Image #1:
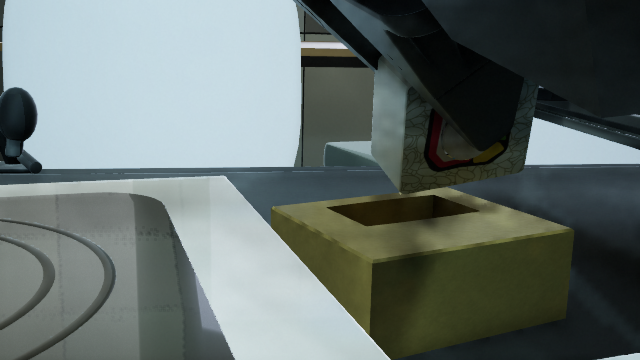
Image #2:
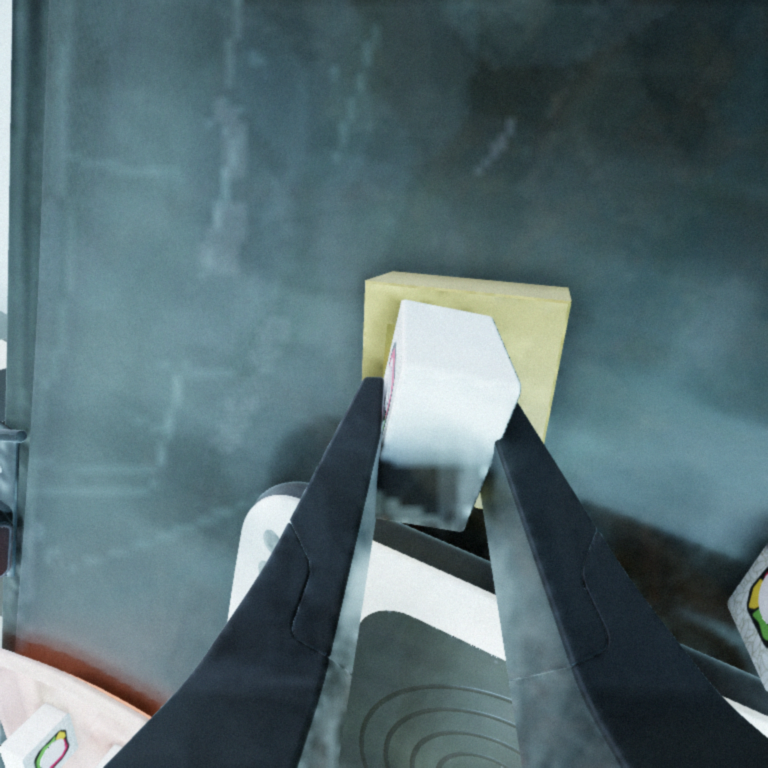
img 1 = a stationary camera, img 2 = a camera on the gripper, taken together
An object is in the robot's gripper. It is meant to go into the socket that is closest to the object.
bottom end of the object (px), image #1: (445, 164)
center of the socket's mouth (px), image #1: (403, 209)
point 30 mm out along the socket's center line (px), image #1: (408, 99)
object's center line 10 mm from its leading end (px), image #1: (449, 132)
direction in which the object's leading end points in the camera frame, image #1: [0.00, 0.84, 0.54]
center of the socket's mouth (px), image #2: (419, 394)
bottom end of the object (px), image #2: (427, 375)
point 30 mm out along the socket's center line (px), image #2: (384, 442)
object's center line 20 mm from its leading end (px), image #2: (432, 425)
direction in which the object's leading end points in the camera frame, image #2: [0.03, -0.52, 0.85]
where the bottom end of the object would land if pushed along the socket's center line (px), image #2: (438, 361)
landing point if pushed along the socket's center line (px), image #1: (443, 209)

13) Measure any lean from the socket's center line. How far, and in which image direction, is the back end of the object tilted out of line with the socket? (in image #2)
17° to the right

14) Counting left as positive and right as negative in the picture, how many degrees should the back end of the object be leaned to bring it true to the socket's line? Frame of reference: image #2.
17°

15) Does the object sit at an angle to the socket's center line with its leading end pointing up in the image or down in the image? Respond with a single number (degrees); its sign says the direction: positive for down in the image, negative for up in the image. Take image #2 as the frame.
-12

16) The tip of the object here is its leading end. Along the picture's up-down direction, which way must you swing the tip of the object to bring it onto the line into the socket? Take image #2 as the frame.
Downward

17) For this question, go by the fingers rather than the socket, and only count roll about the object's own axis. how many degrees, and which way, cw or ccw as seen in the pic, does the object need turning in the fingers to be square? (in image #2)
11° ccw

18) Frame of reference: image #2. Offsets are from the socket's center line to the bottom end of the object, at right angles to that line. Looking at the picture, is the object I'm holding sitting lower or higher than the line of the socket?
higher

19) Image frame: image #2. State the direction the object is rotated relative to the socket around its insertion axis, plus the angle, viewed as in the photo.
clockwise, 10°

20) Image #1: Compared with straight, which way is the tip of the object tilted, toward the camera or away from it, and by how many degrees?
Away from the camera, 20°

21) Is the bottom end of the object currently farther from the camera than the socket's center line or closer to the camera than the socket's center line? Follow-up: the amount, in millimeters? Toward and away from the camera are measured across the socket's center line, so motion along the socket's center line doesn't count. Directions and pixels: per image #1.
3 mm farther

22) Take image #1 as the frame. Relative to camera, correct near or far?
Near
